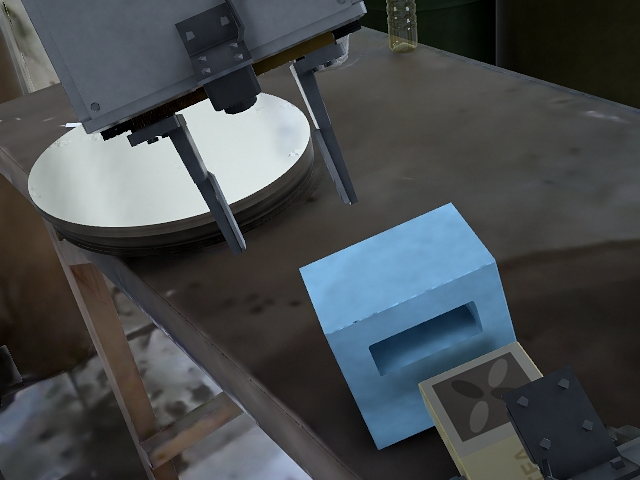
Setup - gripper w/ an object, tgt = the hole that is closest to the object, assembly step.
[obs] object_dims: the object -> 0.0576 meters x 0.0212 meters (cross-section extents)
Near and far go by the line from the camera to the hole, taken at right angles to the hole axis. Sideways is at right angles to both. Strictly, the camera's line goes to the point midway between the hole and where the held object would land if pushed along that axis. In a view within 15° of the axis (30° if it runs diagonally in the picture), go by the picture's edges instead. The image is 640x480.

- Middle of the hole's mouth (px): (426, 338)
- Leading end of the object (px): (471, 374)
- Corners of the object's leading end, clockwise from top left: (417, 382), (517, 339), (523, 366), (425, 408)
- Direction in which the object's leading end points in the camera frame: [-0.25, -0.52, 0.82]
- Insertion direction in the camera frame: [-0.24, -0.52, 0.82]
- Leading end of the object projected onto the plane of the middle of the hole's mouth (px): (461, 358)
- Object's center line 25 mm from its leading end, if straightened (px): (490, 407)

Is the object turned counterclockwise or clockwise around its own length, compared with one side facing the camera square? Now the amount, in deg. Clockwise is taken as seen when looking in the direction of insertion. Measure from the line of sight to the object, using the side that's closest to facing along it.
11.1° clockwise

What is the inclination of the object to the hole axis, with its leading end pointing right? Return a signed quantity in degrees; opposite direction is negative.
-0.9

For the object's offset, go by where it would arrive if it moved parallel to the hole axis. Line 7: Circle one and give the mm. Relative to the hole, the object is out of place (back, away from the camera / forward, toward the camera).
Back, away from the camera, 25.8 mm

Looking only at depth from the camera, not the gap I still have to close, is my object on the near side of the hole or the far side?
It's on the far side.
